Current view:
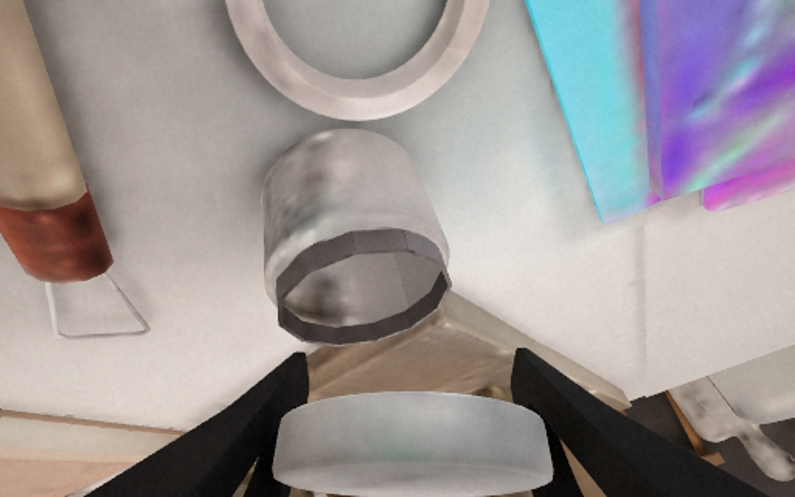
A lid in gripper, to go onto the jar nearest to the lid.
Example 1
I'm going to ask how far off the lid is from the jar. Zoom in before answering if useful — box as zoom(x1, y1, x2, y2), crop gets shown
zoom(160, 77, 580, 497)
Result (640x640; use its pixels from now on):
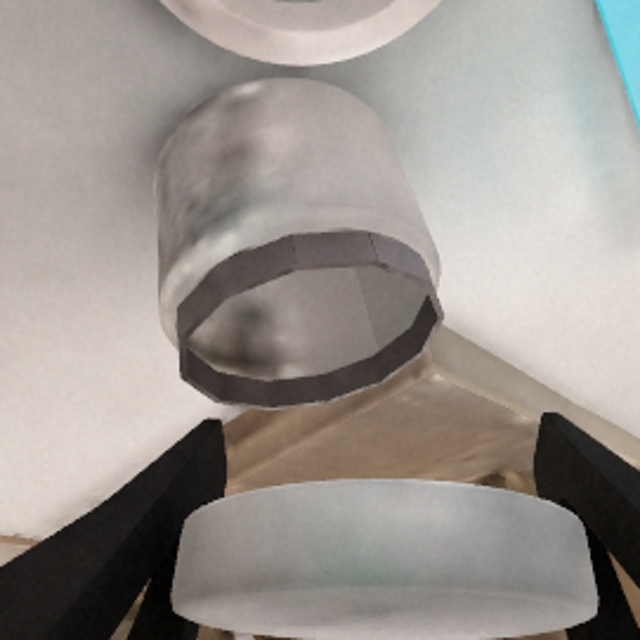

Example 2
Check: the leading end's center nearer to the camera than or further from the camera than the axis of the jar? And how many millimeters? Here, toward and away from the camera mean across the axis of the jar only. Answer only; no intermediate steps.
nearer, 4.7 mm

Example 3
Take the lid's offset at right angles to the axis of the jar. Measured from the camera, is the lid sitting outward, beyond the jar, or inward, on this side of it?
Inward

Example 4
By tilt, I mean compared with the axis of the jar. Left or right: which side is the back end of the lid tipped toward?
Left

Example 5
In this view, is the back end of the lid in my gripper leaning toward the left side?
Yes
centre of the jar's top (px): x=315, y=346
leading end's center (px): x=381, y=540
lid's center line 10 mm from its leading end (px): x=382, y=615
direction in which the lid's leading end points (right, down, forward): [0.01, -0.79, 0.61]
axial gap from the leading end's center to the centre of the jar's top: 39.3 mm
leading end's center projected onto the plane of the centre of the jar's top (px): x=331, y=330
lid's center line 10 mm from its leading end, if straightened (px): x=399, y=612
